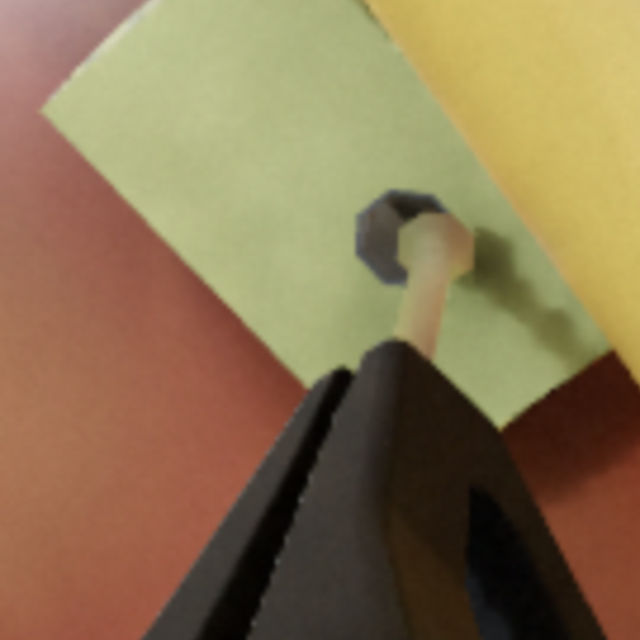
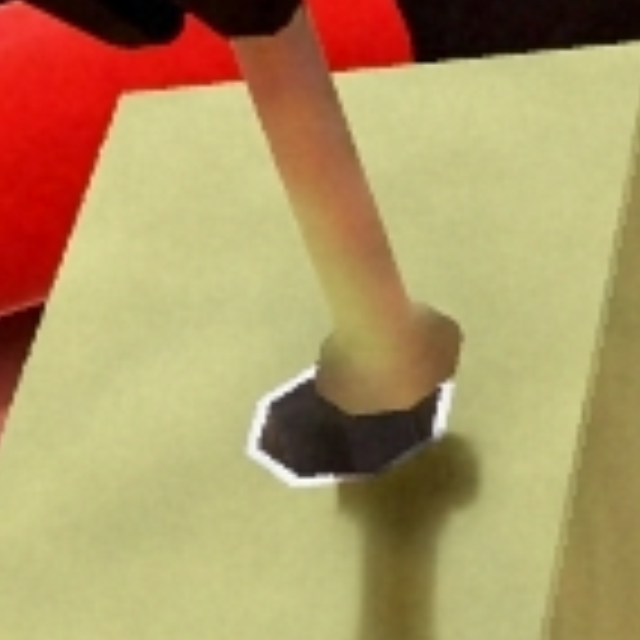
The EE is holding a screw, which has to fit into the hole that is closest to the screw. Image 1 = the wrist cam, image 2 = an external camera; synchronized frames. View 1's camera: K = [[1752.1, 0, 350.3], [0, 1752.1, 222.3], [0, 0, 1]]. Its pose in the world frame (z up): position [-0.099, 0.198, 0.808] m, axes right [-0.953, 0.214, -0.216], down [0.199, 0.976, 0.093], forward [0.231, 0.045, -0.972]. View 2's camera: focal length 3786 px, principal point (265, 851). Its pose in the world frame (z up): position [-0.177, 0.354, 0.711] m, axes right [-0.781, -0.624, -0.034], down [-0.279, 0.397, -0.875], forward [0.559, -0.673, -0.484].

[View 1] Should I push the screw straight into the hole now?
No. Swing the screw's tail end 5° nearer to the camera, pivoting on its leading end. Shift the screw 2.9 mm to the left and 2.0 mm further from the camera. Then guide it straight in.
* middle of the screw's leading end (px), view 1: (437, 242)
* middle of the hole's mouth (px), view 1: (407, 239)
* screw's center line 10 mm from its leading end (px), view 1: (426, 292)
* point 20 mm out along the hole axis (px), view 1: (383, 327)
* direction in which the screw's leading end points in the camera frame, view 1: [0.15, -0.46, 0.87]
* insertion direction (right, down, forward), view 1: [0.14, -0.39, 0.91]
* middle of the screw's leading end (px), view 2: (394, 376)
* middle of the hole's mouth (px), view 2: (349, 418)
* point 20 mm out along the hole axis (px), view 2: (263, 96)
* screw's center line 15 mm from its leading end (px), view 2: (311, 144)
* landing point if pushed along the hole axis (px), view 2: (408, 428)
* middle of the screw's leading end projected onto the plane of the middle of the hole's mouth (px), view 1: (440, 228)
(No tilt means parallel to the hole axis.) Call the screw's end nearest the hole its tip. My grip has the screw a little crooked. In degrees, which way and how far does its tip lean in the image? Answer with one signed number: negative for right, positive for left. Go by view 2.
-4°
